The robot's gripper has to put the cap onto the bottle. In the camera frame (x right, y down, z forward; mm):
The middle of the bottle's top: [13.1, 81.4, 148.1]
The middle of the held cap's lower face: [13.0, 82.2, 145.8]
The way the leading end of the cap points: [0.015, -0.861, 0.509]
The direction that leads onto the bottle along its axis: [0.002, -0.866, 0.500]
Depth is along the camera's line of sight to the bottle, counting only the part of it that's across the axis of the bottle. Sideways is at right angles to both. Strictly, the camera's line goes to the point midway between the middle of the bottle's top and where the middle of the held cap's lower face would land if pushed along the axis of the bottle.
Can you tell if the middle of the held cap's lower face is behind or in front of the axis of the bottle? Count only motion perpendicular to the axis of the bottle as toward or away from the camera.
In front
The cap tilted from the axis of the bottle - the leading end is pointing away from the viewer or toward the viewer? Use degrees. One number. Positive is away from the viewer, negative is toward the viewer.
1
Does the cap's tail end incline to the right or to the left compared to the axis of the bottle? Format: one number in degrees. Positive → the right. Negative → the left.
-1
